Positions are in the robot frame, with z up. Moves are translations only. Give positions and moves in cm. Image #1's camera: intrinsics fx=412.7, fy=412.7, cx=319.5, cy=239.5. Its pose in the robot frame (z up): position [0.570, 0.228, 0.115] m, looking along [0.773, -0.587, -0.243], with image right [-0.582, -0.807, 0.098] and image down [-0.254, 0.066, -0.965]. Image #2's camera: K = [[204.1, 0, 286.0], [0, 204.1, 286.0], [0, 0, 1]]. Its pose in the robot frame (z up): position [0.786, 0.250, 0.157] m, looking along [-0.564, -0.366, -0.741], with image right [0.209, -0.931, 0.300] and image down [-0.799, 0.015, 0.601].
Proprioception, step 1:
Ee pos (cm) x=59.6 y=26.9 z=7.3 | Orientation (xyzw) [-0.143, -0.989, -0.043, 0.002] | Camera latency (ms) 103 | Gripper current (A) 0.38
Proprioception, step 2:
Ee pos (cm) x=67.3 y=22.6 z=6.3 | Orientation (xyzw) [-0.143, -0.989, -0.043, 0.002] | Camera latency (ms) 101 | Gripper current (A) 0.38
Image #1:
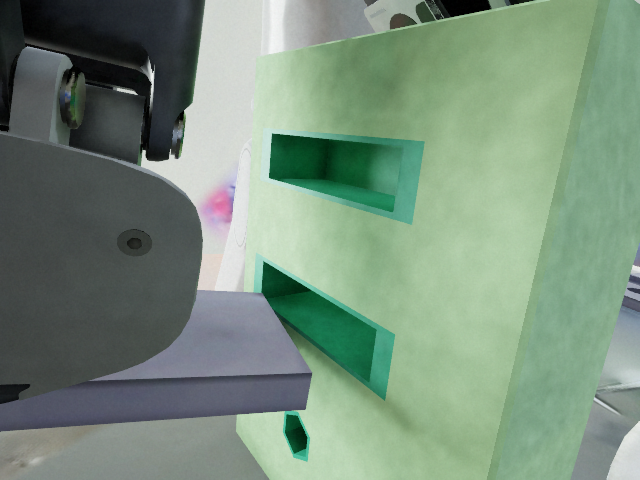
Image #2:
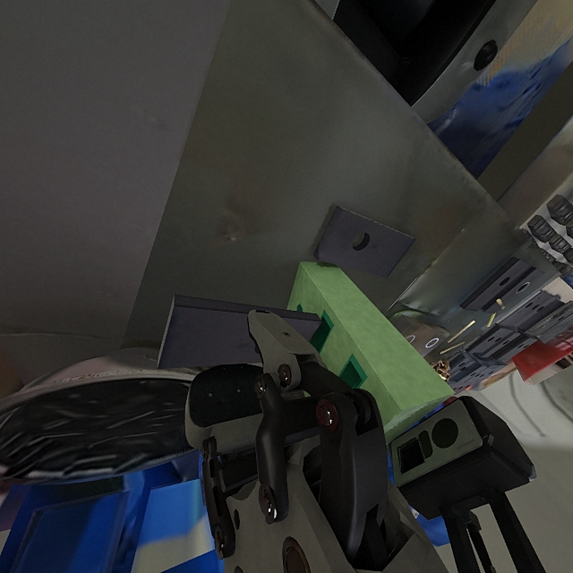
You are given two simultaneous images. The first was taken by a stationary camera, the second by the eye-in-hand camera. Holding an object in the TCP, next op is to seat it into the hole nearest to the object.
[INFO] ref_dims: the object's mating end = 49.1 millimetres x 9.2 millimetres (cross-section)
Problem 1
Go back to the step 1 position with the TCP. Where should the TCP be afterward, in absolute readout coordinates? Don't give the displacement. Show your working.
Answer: Now at x=67.3 y=22.6 z=6.3
Move by x=-7.7 y=4.3 z=1.0
x: 67.3 - 7.7 = 59.6
y: 22.6 + 4.3 = 26.9
z: 6.3 + 1.0 = 7.3
Answer: x=59.6 y=26.9 z=7.3
